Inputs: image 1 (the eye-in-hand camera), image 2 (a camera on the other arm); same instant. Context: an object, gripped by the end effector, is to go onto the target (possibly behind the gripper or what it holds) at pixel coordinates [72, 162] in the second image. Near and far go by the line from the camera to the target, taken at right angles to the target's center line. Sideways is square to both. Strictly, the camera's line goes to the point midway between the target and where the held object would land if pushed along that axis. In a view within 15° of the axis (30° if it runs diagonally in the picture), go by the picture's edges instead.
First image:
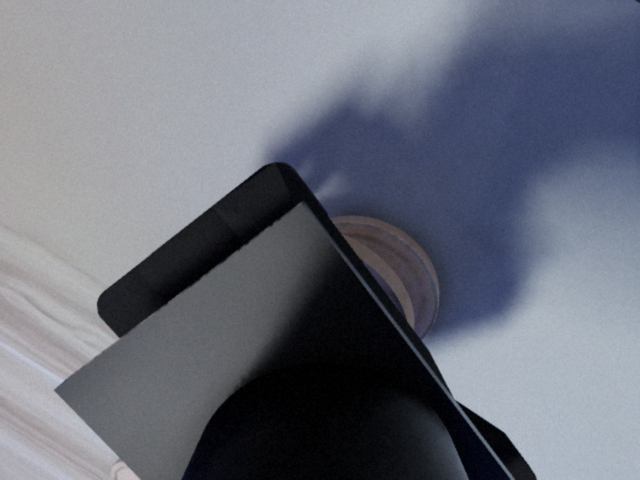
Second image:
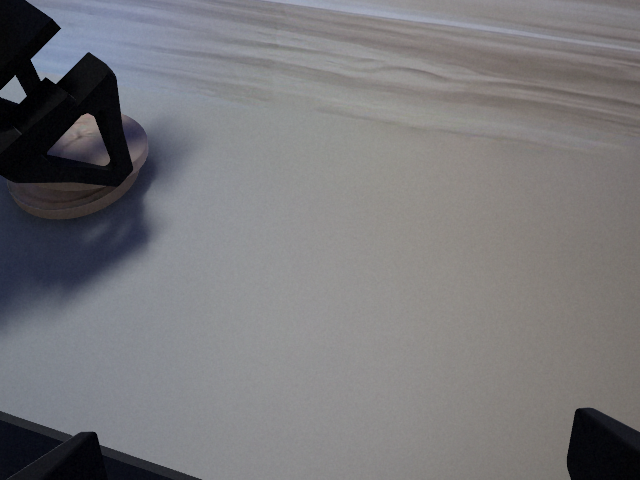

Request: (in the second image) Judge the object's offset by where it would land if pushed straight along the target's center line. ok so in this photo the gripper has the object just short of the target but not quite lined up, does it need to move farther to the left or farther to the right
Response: farther to the left

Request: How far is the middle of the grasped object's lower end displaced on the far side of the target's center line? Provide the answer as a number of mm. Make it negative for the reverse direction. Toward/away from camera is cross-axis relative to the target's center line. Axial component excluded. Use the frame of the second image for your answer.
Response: -5.7

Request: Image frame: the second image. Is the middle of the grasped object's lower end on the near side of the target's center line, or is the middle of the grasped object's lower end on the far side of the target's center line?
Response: Near side

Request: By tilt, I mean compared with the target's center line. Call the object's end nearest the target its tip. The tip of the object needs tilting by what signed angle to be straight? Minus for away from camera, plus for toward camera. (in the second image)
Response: -4°

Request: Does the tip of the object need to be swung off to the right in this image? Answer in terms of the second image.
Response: Yes.

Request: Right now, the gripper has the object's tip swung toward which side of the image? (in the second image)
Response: Left
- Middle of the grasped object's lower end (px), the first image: (332, 299)
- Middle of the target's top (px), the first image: (354, 296)
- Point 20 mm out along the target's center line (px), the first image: (344, 320)
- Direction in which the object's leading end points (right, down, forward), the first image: [0.46, -0.51, 0.73]
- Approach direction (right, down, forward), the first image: [0.30, -0.41, 0.86]
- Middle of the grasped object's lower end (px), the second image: (80, 152)
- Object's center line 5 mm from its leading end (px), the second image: (79, 144)
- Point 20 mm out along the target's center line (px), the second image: (60, 137)
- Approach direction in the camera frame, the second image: [0.03, 0.63, 0.78]
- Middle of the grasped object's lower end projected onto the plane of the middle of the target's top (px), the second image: (86, 163)
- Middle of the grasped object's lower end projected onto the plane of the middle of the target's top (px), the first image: (337, 289)
